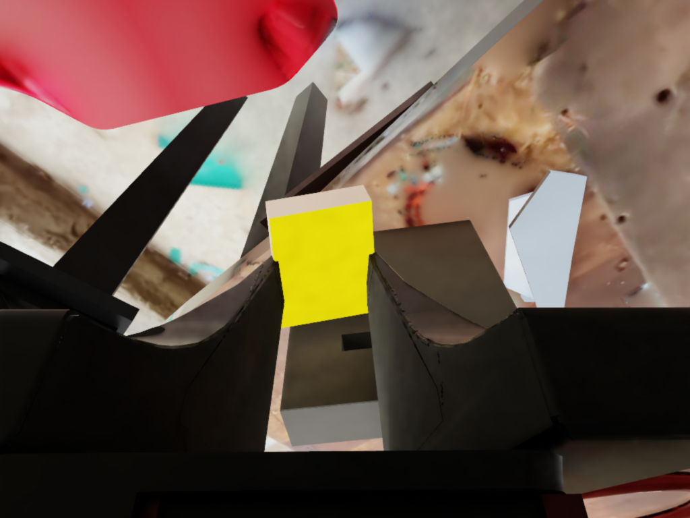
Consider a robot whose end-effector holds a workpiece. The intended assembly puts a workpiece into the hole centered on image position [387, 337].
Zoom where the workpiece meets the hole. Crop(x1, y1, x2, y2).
crop(140, 130, 450, 440)
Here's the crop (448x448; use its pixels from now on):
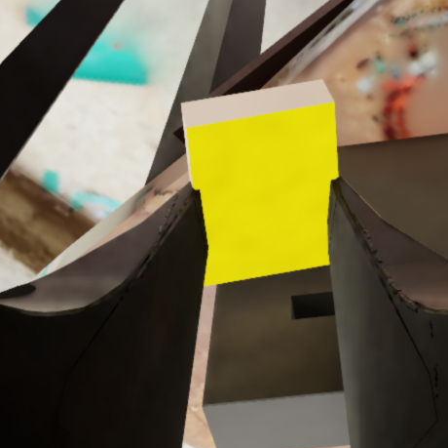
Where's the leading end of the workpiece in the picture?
(271, 261)
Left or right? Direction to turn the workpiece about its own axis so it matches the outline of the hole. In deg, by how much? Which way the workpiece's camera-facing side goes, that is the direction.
Left, 13°
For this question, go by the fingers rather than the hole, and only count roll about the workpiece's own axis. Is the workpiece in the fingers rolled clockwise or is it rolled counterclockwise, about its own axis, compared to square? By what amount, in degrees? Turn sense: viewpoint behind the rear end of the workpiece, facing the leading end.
Counterclockwise, 14°
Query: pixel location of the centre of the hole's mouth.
(357, 300)
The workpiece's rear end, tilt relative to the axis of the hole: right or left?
Right
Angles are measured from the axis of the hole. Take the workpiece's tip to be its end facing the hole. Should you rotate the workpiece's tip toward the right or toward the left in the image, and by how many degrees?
Toward the right, 9°
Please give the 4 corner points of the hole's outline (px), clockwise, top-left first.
(291, 296), (421, 281), (427, 305), (291, 319)
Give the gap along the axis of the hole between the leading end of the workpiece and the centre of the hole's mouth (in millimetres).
21.1 mm
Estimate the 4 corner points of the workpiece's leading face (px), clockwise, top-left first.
(198, 260), (333, 238), (342, 262), (203, 286)
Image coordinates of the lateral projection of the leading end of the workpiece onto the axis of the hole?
(351, 244)
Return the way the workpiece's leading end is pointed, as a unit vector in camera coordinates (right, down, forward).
[-0.05, 0.74, 0.67]
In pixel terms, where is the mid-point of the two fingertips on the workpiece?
(266, 172)
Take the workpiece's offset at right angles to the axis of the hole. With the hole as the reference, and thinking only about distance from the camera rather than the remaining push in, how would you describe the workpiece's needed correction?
Further from the camera
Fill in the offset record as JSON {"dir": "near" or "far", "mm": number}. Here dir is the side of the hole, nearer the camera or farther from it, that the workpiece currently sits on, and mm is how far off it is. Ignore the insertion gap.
{"dir": "near", "mm": 1.8}
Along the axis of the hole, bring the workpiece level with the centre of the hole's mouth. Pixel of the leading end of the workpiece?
(282, 316)
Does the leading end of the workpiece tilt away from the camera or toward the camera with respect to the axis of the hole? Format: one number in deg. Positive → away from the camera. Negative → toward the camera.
+9
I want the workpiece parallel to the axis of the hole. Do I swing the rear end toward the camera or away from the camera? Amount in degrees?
Away, 9°
